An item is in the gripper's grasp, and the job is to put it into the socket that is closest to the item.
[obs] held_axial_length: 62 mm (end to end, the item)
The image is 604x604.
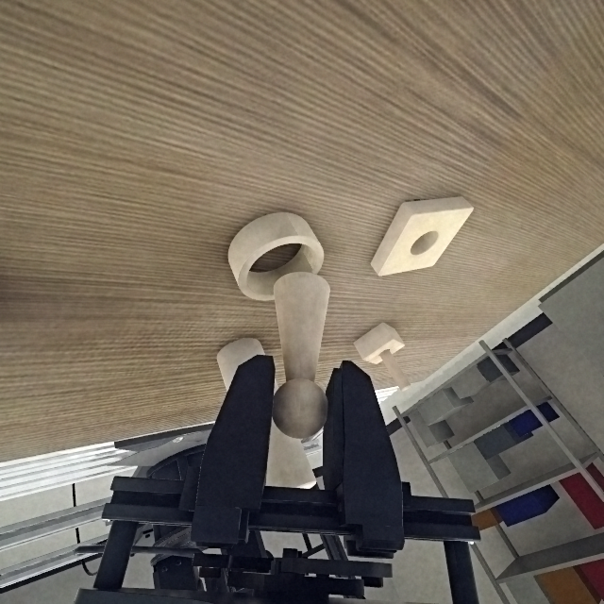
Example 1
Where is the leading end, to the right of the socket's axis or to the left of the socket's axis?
Right
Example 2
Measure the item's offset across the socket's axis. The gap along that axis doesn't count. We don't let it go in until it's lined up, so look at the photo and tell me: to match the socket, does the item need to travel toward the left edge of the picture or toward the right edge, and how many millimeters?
Toward the left edge, 4 mm
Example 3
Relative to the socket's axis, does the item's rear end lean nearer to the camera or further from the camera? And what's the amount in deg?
Nearer, 9 deg
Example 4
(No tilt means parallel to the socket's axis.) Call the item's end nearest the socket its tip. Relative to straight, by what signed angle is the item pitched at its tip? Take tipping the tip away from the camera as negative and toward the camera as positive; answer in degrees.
-9°
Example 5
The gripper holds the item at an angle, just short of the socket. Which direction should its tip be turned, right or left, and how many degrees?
Left, 22 degrees
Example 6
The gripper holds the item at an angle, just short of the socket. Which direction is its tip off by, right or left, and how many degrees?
Right, 22 degrees
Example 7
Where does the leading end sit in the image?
(301, 289)
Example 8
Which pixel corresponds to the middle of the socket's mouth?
(282, 271)
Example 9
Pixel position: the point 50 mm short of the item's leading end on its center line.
(299, 402)
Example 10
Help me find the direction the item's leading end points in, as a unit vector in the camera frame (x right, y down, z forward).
[0.01, -0.80, 0.60]
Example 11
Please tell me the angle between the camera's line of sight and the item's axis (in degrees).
51 deg
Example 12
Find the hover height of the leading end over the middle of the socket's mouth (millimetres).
13 mm
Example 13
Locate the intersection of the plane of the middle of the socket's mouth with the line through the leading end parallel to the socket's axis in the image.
(290, 268)
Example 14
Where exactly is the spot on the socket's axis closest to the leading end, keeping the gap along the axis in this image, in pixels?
(293, 293)
